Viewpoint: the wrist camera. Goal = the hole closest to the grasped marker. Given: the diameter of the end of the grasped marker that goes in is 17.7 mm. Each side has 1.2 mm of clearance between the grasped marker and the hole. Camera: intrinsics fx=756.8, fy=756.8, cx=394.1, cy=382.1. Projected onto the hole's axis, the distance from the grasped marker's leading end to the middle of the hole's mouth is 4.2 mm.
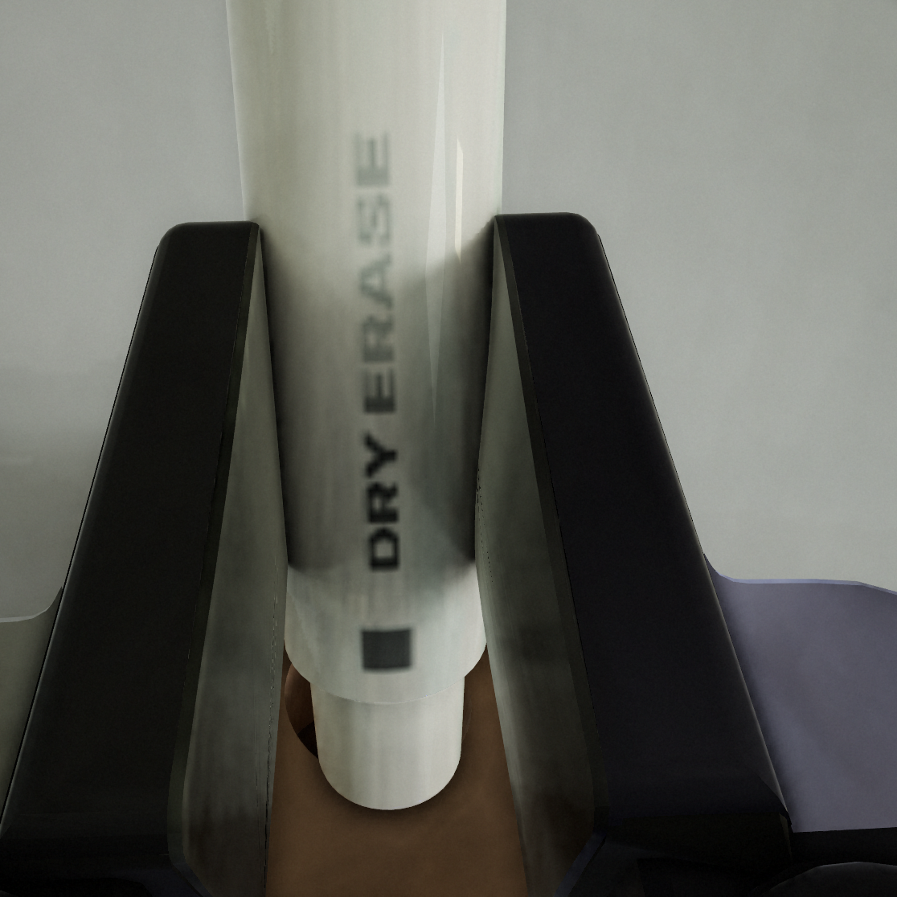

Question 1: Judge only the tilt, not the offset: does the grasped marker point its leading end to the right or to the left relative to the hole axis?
Right
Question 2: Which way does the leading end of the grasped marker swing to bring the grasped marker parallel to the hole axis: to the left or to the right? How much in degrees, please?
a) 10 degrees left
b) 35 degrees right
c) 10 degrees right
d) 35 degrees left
a
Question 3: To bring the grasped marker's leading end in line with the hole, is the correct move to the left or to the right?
Left
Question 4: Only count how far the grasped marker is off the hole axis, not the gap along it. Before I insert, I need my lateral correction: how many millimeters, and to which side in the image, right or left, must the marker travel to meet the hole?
2.3 mm, left
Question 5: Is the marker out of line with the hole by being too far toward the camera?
Yes
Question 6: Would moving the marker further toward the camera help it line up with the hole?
No
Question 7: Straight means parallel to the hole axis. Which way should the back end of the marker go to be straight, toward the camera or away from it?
Toward the camera, by 9°.
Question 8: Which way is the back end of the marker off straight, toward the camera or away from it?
Away from the camera, by 9°.
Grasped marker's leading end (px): (389, 754)
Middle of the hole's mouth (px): (379, 691)
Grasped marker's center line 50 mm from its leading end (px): (373, 209)
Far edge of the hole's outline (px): (394, 620)
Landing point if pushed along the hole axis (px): (384, 780)
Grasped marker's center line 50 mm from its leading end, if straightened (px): (498, 251)
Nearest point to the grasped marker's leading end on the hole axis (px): (384, 665)
